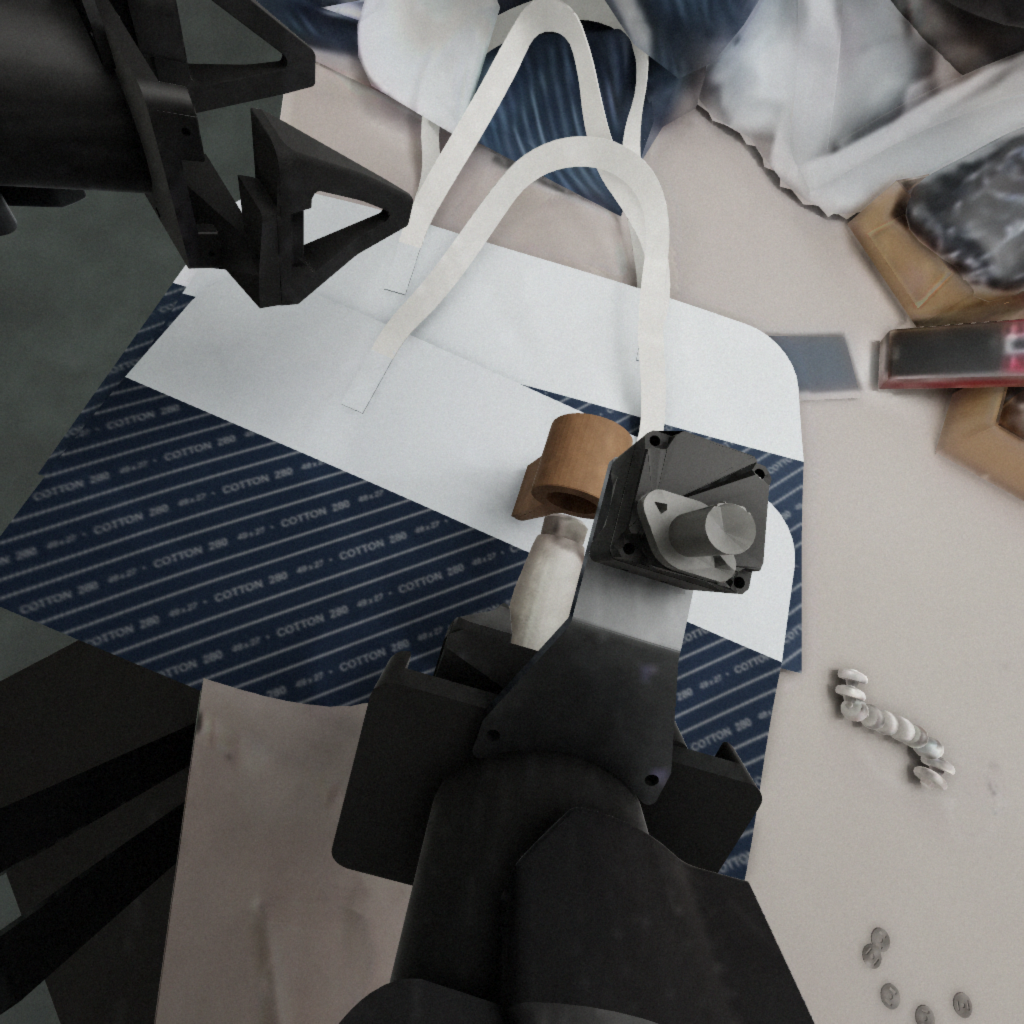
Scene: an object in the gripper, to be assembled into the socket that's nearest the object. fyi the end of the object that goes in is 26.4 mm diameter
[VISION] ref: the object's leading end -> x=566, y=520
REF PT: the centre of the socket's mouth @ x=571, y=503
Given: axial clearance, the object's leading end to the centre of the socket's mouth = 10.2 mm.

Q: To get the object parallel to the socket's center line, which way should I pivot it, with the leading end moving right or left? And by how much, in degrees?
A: right, 1°
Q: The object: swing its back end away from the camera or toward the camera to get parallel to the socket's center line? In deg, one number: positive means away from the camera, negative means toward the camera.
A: 1
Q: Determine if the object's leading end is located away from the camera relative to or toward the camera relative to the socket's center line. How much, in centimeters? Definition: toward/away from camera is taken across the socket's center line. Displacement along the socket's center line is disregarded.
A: toward, 0.23 cm
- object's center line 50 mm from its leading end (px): x=540, y=618
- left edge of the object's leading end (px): x=546, y=514
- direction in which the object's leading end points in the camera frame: [0.29, -0.92, 0.27]
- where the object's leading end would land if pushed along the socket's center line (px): x=572, y=502
